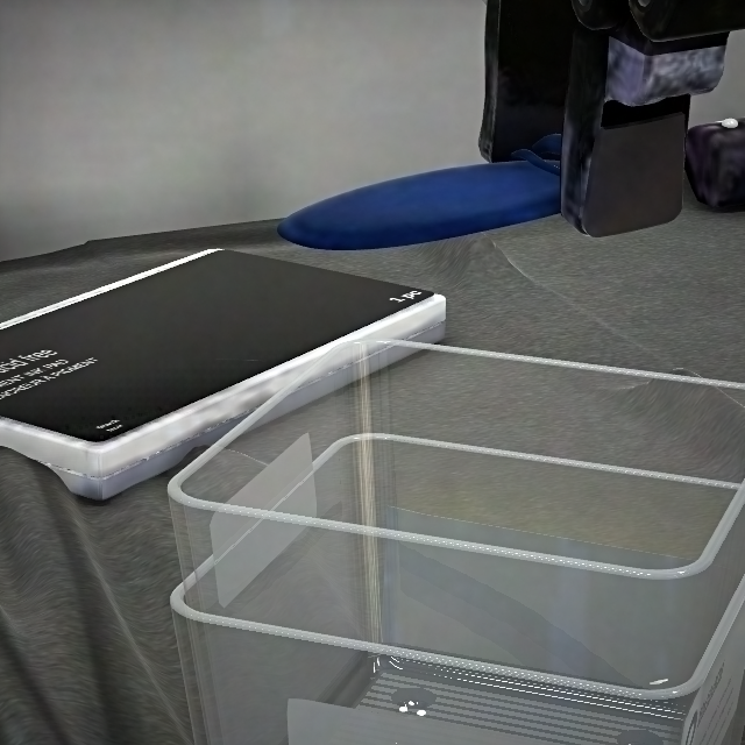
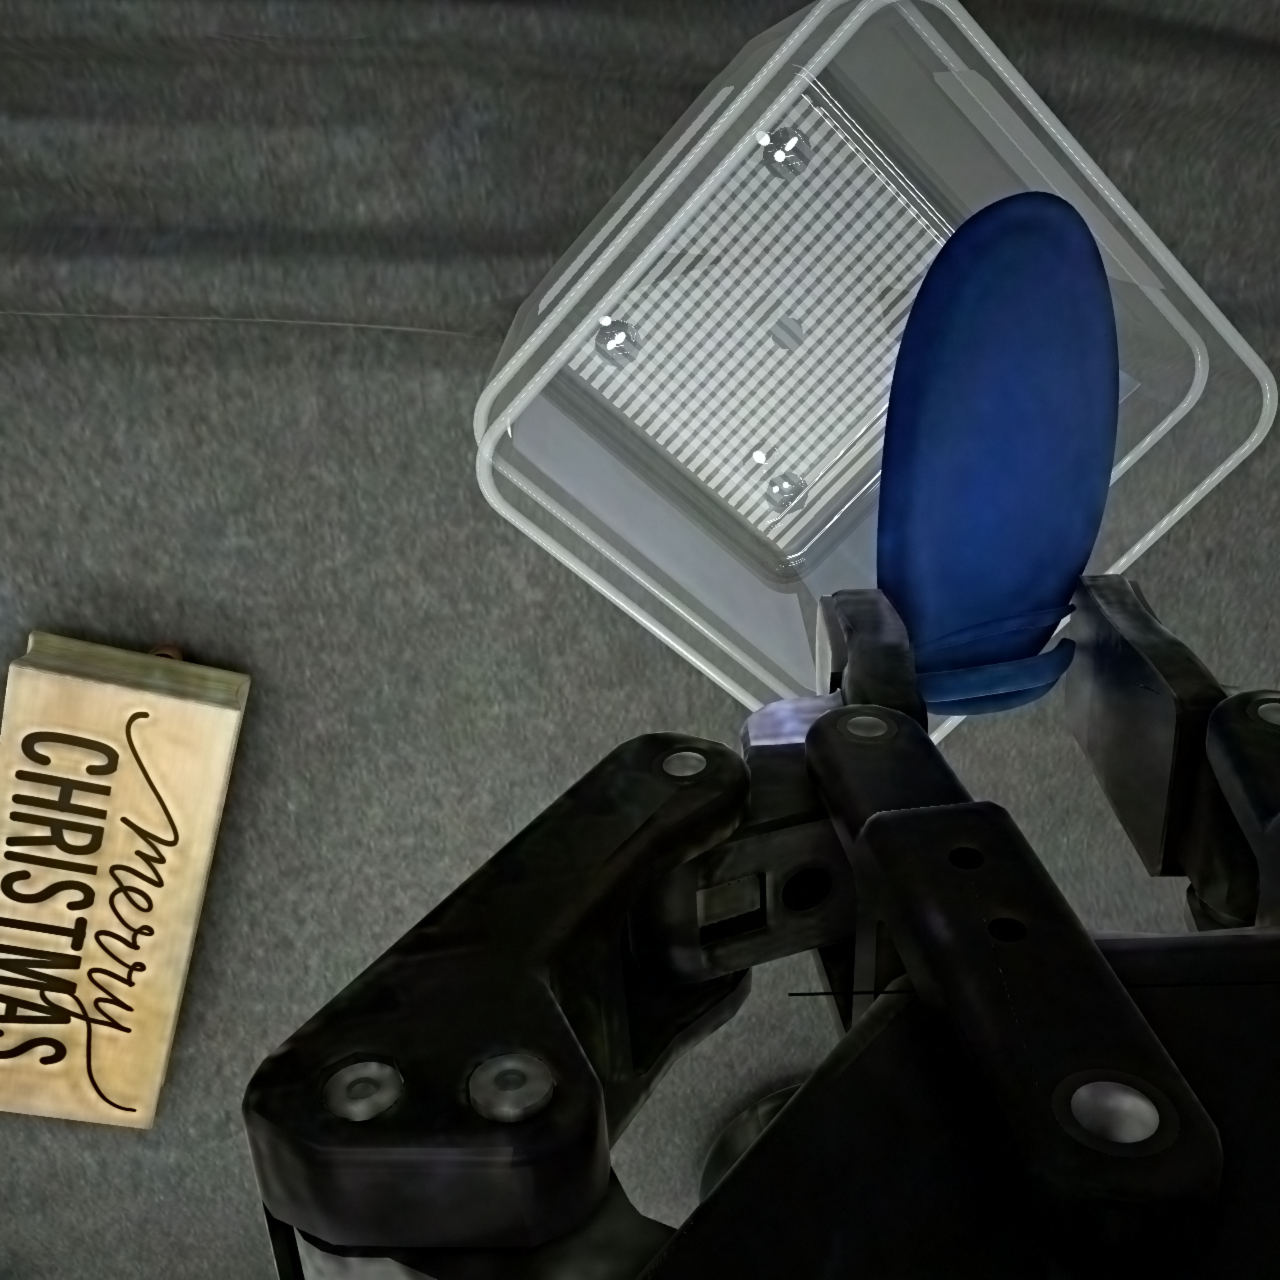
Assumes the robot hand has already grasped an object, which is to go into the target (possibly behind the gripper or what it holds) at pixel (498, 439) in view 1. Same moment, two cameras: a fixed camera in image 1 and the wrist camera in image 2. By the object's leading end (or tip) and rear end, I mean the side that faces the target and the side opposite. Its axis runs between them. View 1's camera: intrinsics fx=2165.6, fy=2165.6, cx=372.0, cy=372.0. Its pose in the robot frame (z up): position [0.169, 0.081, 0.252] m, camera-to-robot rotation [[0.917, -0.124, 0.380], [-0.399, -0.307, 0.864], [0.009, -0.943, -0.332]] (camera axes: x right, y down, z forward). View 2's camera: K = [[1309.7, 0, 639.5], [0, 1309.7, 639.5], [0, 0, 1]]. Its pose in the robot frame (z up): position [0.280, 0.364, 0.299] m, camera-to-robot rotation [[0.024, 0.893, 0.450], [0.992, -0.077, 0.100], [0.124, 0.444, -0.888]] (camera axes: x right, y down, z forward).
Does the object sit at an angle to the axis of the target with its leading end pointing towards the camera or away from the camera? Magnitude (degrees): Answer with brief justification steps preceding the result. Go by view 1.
If it were straight, the object would be seen about 75° from end-on
It's seen about 65° from end-on
Its rear end leans 75 - 65 = 10° towards the camera, so its leading end points away from the camera
Final answer: 10° away

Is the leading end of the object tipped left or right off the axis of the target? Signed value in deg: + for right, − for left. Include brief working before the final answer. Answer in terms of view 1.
Leading end at [451, 204]
10 mm back along its center line: [449, 153]
If it were straight, that would be at [452, 150]
The difference has a component of 2.8 px left
At about 5.53 px/mm, that's 2.8 / 5.53 = 0.5 mm
Its rear end leans asin(0.5 / 10) = 3° that way, so its leading end points right
Final answer: 3

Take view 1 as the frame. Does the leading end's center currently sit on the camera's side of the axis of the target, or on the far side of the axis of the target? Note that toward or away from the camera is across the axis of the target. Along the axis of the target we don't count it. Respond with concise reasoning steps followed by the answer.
View 1: leading end at [451, 204], target at [498, 439]
View 2: leading end at [995, 468], target at [889, 440]
Let g be the gap along the axis, d the offset away from view 1's camera, and s the offset to the right in view 1
s ≈ -9.9 mm
In view 1 it looks 42.7 mm out along the axis: 0.93 g + 0.36 d = 42.7
In view 2 it looks 11.7 mm out along the axis: 0.43 g + 0.85 d + 0.31 s = 11.7
Solving: g = 48.7 mm, d = -7.3 mm
Final answer: camera's side

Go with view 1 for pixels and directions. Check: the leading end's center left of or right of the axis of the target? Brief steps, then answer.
Leading end at [451, 204], target at [498, 439]
Gap along the axis ≈ 48.4 mm
Pushed straight in, it lands at [445, 450]
Its miss has a component of 52.0 px left
Scale that way ≈ 5.23 px/mm
Offset = 52.0 / 5.23 = 9.9 mm
Final answer: left
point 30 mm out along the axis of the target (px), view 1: [502, 290]
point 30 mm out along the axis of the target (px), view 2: [951, 505]
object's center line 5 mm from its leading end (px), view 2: [1005, 477]
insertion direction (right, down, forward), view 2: [-0.12, -0.44, 0.89]
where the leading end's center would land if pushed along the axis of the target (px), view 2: [883, 368]
